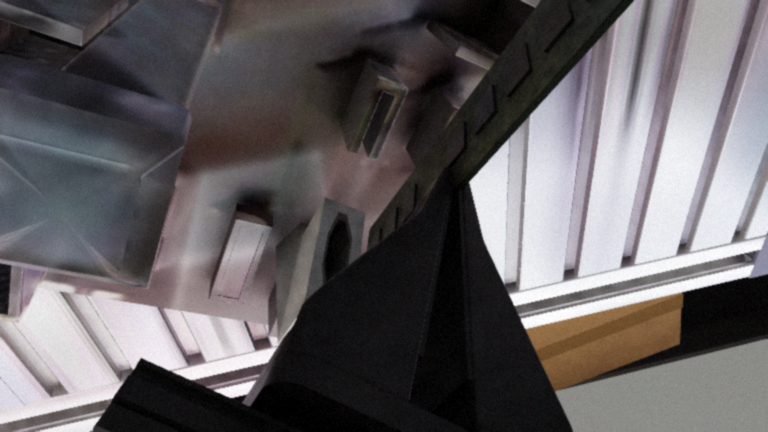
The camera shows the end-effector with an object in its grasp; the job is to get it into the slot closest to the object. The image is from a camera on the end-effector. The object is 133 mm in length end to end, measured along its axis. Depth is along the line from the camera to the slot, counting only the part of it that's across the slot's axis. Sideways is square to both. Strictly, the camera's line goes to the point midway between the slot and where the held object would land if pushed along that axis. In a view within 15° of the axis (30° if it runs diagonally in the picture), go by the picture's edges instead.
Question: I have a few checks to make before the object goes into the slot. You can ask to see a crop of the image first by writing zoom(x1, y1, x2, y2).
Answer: zoom(180, 0, 610, 430)
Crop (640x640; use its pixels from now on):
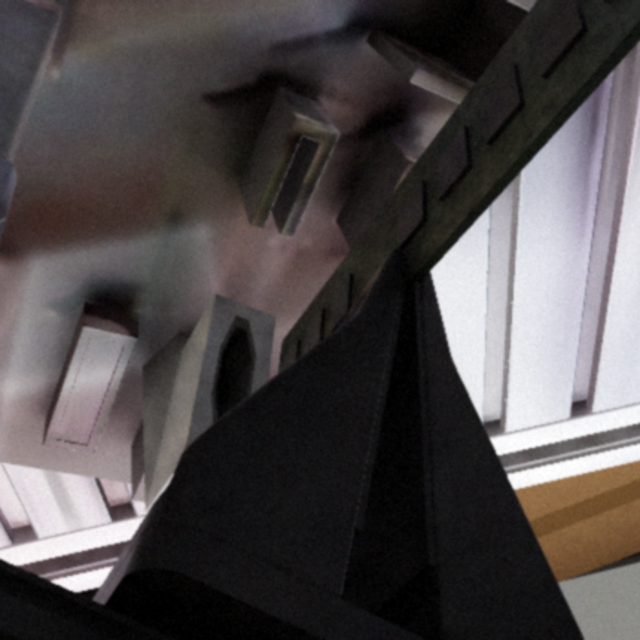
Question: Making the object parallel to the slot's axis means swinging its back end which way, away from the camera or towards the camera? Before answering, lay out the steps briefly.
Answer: If it were straight, the object would be seen about 42° from end-on
It's seen about 38° from end-on
Its back end leans 42 - 38 = 4° towards the camera, so its leading end points away from the camera
=> away
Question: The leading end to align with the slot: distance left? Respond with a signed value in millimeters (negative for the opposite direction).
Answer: 11.6
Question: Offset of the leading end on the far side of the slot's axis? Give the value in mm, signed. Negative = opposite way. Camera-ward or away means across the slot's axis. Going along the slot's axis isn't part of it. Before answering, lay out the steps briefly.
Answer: Leading end at x=278, y=389, slot at x=234, y=376
Gap along the axis ≈ 14.2 mm
Pushed straight in, it lands at x=256, y=416
Its miss has a component of 18.7 px towards the camera
Scale that way ≈ 2.79 px/mm
Offset = 18.7 / 2.79 = 6.7 mm
=> -6.7
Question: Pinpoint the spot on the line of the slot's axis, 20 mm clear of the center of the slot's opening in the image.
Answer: x=262, y=335
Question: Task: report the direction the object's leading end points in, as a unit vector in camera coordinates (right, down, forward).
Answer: [-0.42, 0.55, 0.73]
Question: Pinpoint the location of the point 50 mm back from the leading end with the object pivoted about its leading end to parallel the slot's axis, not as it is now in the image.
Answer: x=375, y=266
